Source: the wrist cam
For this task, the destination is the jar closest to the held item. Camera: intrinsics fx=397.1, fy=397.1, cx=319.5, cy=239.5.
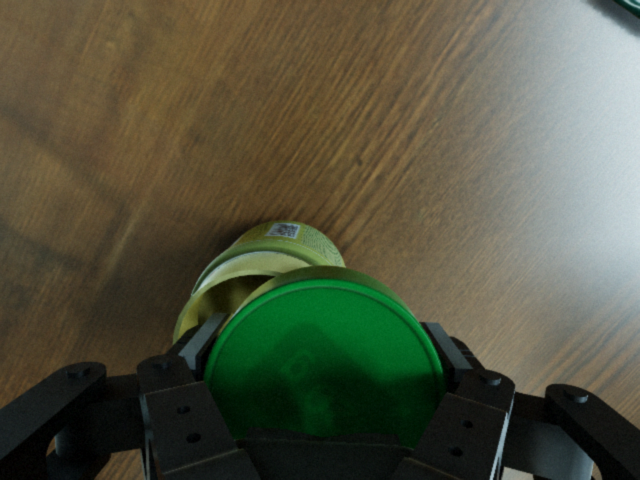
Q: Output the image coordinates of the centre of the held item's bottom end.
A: [323, 369]
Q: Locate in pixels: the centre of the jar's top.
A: [260, 354]
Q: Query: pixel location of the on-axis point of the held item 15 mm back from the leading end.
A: [323, 388]
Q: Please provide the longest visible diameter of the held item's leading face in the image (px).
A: 209 px
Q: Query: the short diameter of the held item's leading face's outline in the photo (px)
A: 203 px
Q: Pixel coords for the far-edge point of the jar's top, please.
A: [248, 429]
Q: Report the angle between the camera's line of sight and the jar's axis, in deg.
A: 31 degrees
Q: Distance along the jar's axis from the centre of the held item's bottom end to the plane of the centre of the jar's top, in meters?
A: 0.0073 m
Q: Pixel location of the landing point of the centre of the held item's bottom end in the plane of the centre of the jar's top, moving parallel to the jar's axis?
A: [324, 357]
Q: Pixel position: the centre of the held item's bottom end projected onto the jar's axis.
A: [256, 365]
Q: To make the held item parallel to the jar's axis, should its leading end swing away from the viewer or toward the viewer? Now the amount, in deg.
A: toward, 10 degrees
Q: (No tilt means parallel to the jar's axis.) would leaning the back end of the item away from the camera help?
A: yes
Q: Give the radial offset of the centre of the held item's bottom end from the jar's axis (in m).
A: 0.0220 m
